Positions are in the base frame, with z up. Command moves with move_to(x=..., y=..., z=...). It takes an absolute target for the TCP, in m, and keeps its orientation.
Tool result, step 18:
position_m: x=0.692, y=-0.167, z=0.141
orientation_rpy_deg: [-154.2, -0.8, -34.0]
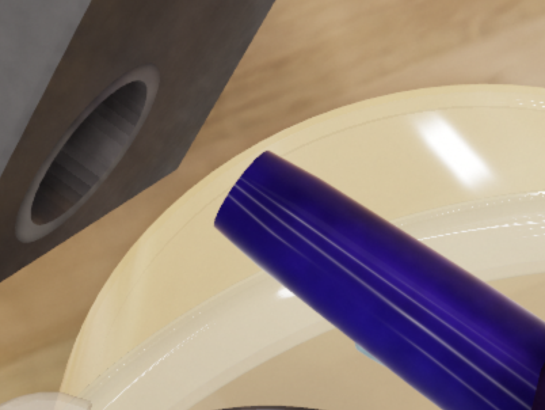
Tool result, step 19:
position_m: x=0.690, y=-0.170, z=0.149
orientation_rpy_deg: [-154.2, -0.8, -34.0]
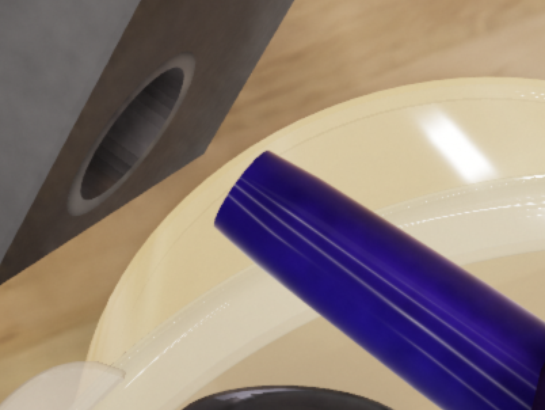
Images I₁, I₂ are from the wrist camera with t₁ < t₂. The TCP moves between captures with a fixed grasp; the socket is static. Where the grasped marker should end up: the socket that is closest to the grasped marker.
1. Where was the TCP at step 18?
x=0.692, y=-0.167, z=0.141
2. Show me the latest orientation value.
[-154.2, -0.8, -34.0]
